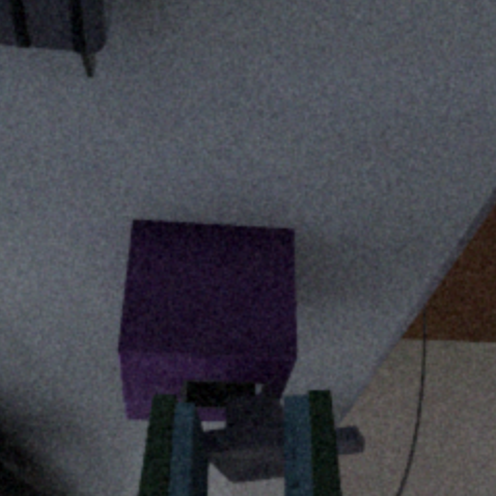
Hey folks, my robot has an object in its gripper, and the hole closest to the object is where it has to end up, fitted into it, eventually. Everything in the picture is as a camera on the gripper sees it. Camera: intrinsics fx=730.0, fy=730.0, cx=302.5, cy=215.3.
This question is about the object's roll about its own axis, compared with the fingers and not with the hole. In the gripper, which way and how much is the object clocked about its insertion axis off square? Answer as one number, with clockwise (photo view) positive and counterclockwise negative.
-15.0°
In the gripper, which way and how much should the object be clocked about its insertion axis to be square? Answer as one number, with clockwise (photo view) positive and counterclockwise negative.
15.0°
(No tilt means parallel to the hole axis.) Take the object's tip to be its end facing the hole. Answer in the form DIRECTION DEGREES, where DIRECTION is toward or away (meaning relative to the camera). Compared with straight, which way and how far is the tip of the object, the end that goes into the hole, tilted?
away 6.2
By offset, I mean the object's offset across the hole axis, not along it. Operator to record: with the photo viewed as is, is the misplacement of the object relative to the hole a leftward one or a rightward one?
Rightward
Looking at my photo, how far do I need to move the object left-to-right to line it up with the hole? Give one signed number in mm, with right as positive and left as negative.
-6.3 mm
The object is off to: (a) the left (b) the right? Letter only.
b
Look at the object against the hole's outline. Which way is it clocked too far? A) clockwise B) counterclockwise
B
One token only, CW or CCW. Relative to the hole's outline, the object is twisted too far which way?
CCW
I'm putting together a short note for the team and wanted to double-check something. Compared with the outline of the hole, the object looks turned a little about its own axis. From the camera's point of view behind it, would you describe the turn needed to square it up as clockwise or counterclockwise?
Clockwise
